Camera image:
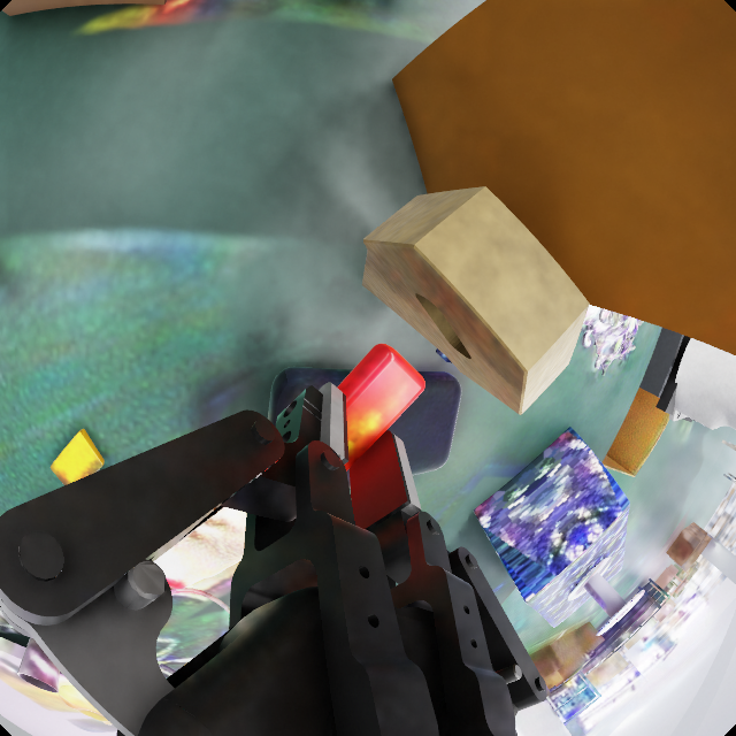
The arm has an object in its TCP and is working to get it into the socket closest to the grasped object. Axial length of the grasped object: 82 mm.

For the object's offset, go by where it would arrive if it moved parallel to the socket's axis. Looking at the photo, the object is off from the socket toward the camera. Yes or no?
No

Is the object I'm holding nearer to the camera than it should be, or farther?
It's farther than it should be.

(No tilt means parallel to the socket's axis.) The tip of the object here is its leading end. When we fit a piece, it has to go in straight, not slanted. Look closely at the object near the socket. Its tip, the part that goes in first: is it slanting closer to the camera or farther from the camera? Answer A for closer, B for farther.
A

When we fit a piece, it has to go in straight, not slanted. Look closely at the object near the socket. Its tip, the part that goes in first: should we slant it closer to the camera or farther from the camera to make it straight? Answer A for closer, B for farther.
B

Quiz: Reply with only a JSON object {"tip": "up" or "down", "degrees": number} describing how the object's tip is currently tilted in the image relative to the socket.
{"tip": "up", "degrees": 5.4}

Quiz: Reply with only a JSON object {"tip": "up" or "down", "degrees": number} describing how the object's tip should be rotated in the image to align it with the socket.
{"tip": "down", "degrees": 5.4}

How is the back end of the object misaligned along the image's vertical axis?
Tilted down
